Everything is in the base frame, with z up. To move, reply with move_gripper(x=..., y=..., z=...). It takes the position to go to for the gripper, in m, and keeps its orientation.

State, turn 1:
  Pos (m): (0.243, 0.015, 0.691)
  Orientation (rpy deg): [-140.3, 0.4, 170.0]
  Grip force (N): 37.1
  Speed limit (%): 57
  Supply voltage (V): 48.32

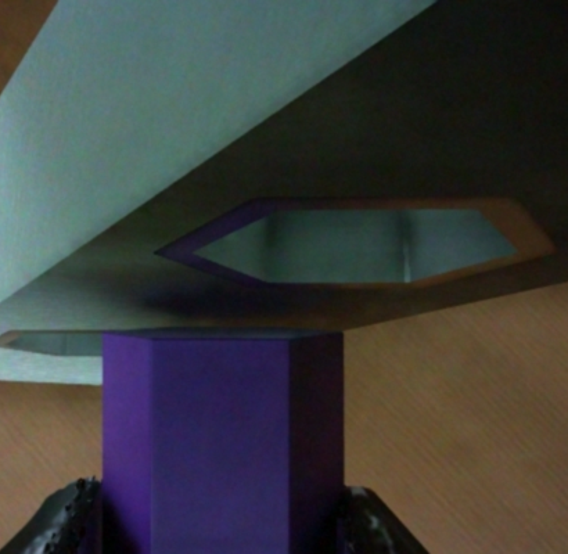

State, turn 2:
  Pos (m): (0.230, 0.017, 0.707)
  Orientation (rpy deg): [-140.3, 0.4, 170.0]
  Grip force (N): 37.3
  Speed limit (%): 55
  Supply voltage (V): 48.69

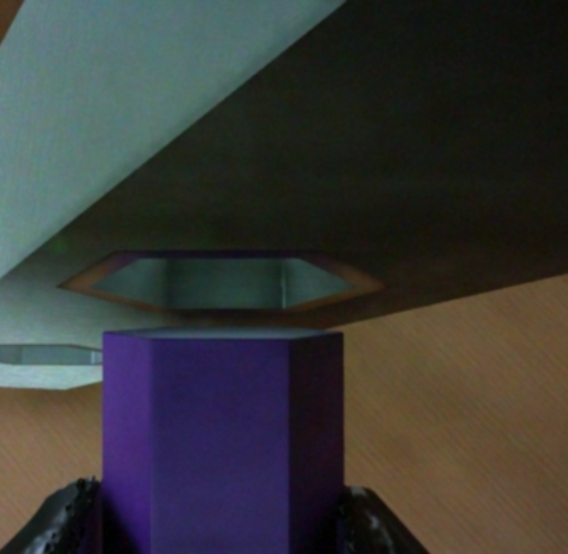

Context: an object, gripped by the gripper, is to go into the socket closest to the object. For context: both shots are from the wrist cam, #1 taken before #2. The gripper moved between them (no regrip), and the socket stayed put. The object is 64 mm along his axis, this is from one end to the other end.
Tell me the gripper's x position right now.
0.230 m
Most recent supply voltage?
48.69 V
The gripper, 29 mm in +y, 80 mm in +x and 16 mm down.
move_gripper(x=0.310, y=0.046, z=0.691)
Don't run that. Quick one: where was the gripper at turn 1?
(0.243, 0.015, 0.691)
